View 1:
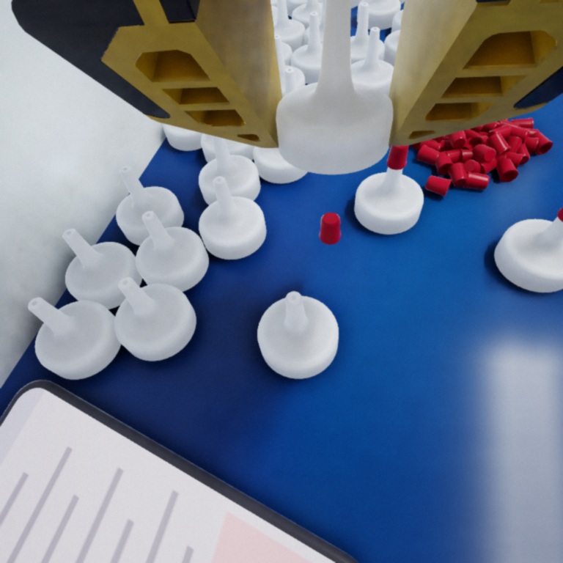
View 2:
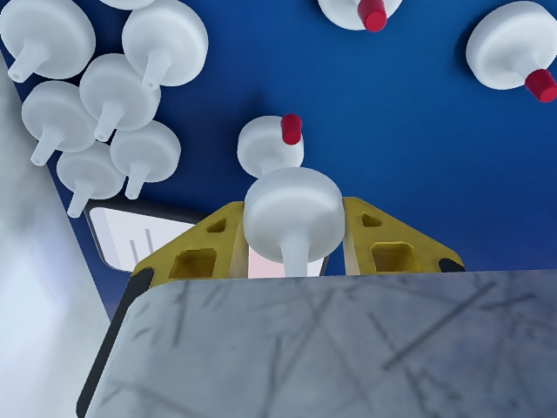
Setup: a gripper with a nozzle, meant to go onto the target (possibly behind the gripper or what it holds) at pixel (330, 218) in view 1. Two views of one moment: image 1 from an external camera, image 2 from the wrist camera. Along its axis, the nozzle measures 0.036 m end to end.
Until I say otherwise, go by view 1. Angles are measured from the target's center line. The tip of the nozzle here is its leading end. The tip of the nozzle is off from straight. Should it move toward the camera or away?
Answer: away
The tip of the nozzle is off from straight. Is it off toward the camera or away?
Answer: toward
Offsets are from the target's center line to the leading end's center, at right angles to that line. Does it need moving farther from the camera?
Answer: Yes.
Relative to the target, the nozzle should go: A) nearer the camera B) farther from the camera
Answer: B
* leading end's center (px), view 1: (332, 142)
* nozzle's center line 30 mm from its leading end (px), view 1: (337, 23)
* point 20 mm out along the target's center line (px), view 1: (331, 176)
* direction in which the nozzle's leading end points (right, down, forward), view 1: [0.07, 0.65, 0.76]
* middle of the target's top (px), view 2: (291, 139)
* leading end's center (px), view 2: (293, 207)
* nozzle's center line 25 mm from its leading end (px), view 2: (295, 263)
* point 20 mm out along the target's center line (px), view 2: (292, 175)
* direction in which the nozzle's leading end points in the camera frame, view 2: [0.00, -0.63, 0.77]
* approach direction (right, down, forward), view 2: [0.00, -0.73, 0.68]
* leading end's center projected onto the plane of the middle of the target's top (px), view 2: (291, 142)
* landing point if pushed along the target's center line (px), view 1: (330, 221)
